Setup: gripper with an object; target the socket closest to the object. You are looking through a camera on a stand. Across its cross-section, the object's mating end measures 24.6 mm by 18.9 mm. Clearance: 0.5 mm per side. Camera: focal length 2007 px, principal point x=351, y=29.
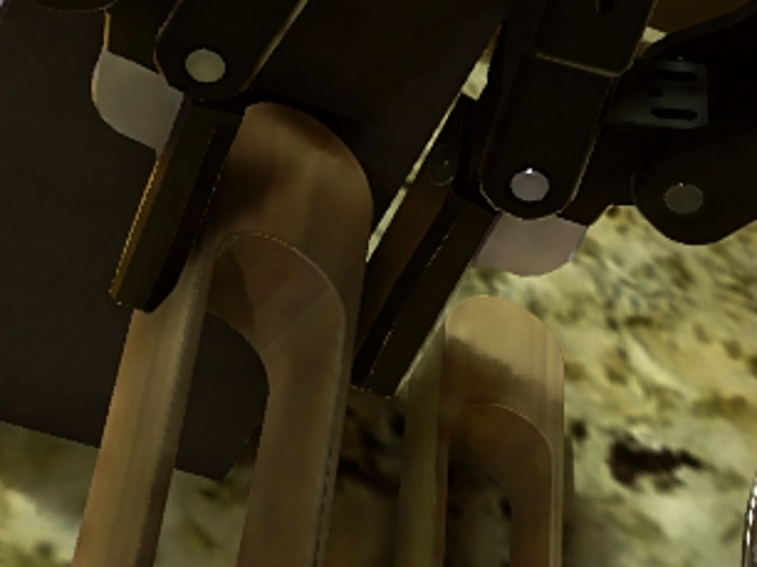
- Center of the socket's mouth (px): x=276, y=146
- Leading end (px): x=277, y=151
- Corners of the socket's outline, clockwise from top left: x=218, y=74, x=382, y=127, x=331, y=214, x=173, y=164
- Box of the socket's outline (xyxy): [173, 74, 382, 214]
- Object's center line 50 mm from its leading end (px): x=226, y=415
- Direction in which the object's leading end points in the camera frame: [0.10, -0.62, 0.78]
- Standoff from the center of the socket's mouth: 4.5 mm
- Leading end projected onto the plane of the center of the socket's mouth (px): x=279, y=130
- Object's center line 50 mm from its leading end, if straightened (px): x=253, y=425
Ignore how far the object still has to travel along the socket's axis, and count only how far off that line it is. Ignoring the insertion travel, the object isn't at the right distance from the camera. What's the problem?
It's too close to the camera.
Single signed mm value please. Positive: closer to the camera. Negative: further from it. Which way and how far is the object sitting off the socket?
3.3
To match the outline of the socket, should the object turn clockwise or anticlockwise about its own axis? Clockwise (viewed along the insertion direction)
Anticlockwise
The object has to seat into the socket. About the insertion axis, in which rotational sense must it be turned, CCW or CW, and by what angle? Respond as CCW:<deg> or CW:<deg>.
CCW:12
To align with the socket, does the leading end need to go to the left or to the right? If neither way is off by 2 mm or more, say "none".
none
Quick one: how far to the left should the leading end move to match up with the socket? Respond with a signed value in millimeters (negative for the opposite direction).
0.2
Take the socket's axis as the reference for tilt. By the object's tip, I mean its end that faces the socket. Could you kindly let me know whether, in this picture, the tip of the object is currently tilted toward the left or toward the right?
The tip is tilted toward the right.
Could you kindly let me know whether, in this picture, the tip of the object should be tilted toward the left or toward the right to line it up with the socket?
The tip should be tilted toward the left.
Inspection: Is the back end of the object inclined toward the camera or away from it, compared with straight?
The back end is inclined 2° toward the camera.
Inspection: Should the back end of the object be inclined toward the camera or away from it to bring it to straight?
The back end should be inclined 2° away from the camera.
